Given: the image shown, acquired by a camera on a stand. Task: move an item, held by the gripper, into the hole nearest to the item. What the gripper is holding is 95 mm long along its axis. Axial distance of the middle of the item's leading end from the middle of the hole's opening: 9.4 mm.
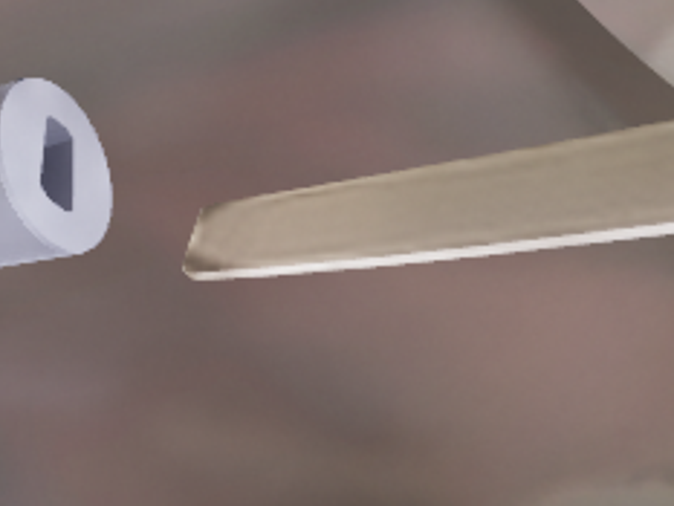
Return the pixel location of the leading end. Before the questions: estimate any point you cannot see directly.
(182, 248)

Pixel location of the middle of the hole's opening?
(58, 162)

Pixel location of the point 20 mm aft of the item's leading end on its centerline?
(540, 193)

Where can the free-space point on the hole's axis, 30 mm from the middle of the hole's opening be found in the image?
(505, 44)

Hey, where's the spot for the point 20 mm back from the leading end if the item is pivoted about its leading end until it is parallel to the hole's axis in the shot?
(541, 194)

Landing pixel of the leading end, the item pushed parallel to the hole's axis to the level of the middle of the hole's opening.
(70, 265)

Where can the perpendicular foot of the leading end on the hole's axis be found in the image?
(162, 134)

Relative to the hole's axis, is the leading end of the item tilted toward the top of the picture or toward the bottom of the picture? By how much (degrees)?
0°

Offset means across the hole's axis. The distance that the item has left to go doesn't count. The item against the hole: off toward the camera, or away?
toward the camera

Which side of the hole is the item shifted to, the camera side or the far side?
The camera side, 3 mm.
